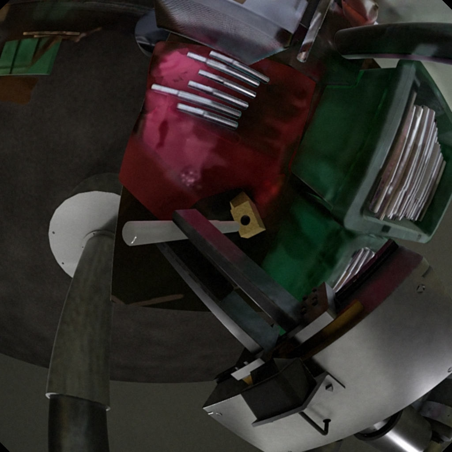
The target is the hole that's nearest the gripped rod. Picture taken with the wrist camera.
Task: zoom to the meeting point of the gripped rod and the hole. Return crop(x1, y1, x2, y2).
crop(190, 180, 290, 280)
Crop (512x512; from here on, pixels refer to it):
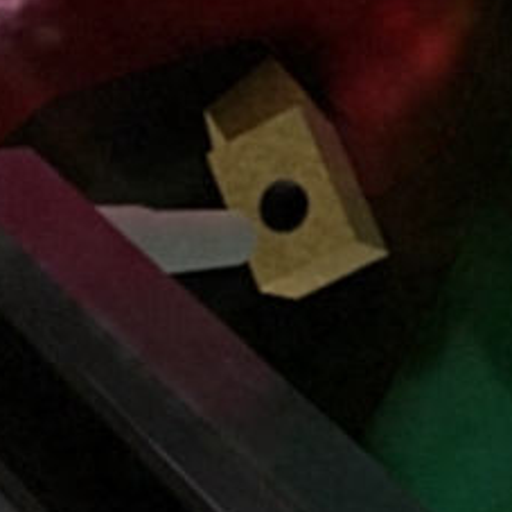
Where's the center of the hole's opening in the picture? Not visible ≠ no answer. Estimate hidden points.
[283, 206]
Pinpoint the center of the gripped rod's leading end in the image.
[235, 237]
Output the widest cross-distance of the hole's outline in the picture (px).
51 px
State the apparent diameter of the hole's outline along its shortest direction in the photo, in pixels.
46 px
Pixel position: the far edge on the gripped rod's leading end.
[211, 229]
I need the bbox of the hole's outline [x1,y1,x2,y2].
[260, 181, 306, 231]
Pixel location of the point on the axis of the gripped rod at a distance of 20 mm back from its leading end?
[187, 240]
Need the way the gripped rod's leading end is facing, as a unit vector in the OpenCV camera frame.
[0.44, -0.03, 0.90]
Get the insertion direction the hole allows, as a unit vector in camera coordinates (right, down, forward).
[0.45, 0.12, 0.89]
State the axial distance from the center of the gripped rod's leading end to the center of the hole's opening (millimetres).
25.9 mm
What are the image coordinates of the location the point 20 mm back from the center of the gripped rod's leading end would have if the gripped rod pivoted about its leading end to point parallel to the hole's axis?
[187, 223]
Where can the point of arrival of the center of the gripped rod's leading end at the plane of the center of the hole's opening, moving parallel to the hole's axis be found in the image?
[285, 252]
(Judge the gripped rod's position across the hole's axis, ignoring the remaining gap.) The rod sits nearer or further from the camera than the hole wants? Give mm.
Nearer, 3.9 mm.
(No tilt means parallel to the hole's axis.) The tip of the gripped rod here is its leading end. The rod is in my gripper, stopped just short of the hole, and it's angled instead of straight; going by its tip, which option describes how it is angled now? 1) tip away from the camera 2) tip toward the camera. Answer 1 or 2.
1
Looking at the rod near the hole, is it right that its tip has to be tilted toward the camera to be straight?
Yes
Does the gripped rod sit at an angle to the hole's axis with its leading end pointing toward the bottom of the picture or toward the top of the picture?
up
